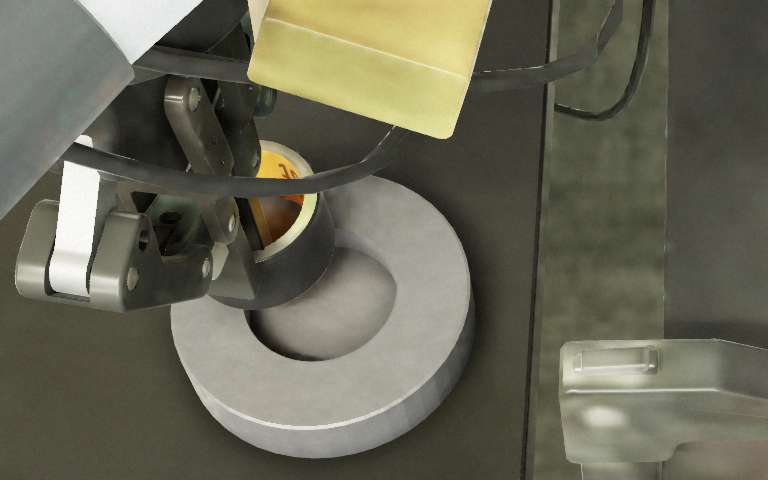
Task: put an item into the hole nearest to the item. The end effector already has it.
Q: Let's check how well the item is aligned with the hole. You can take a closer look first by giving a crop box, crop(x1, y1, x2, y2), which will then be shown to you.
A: crop(70, 10, 450, 390)
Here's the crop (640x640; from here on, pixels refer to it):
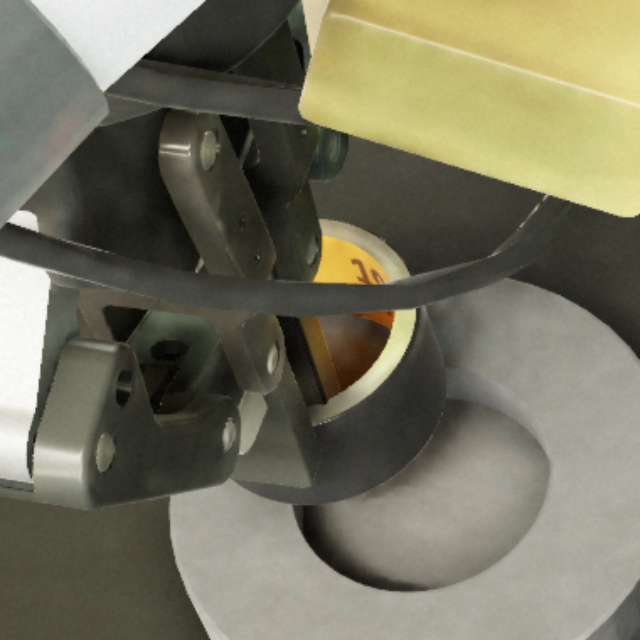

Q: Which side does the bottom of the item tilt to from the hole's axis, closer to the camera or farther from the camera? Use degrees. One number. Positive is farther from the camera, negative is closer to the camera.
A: -1

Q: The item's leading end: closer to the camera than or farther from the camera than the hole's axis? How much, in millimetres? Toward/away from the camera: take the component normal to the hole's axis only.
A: 22 mm farther

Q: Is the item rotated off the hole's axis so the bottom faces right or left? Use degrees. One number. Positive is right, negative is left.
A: 1
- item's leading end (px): [323, 398]
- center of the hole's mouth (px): [418, 476]
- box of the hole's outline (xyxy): [290, 367, 549, 591]
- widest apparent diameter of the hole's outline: 263 px
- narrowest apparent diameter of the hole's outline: 220 px
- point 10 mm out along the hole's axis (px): [409, 446]
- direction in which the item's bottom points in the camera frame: [0.16, 0.56, 0.81]
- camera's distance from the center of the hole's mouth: 48.0 cm
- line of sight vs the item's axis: 37 deg
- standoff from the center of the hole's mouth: 2 mm
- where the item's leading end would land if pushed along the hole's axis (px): [324, 403]
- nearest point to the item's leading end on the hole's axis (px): [417, 471]
